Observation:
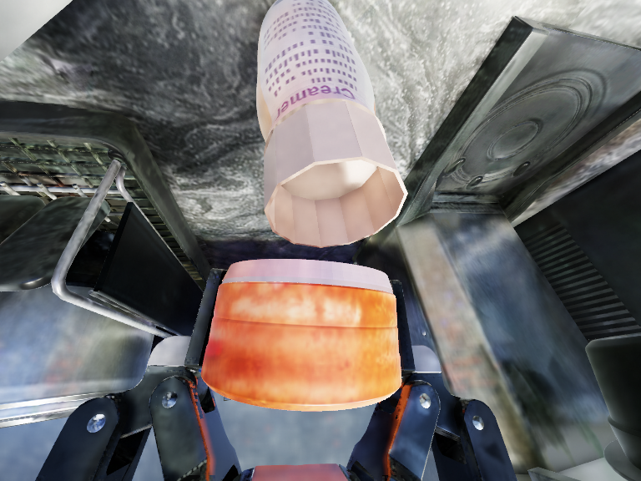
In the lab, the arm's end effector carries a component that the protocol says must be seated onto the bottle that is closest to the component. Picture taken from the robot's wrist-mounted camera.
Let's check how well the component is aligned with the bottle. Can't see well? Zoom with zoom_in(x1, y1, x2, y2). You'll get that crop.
zoom_in(130, 110, 490, 470)
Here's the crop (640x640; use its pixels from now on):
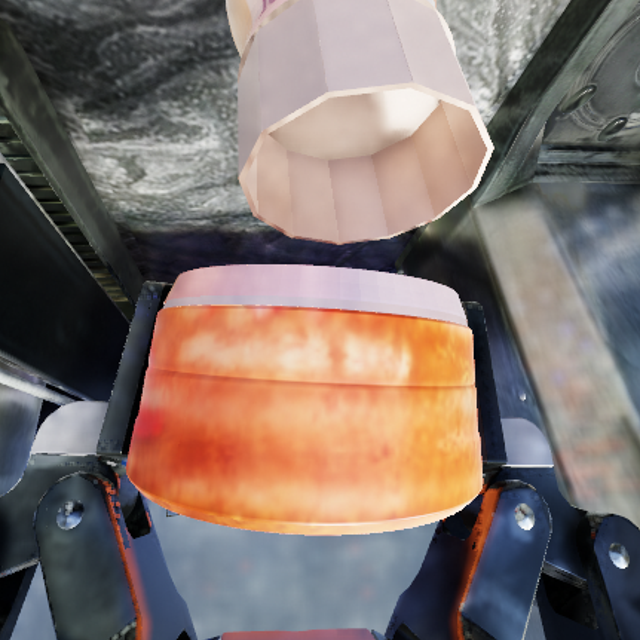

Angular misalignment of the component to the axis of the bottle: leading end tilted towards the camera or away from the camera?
towards

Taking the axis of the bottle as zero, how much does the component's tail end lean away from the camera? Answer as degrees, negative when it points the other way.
13

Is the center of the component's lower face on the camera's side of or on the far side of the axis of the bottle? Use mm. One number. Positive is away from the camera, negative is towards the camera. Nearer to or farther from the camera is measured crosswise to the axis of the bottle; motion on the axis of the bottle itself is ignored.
6.6

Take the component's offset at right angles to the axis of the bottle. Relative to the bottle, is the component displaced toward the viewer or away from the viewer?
Away from the viewer

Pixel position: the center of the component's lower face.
[318, 293]

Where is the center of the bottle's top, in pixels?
[366, 183]

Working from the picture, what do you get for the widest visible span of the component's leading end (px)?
284 px

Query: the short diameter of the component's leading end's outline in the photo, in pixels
43 px

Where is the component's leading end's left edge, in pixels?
[185, 287]

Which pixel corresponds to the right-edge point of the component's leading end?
[457, 299]

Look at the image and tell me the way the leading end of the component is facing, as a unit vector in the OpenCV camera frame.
[0.05, -0.96, 0.29]

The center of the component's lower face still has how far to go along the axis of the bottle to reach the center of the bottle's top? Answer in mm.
25.8 mm

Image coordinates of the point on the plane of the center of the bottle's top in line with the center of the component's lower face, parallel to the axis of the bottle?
[309, 206]
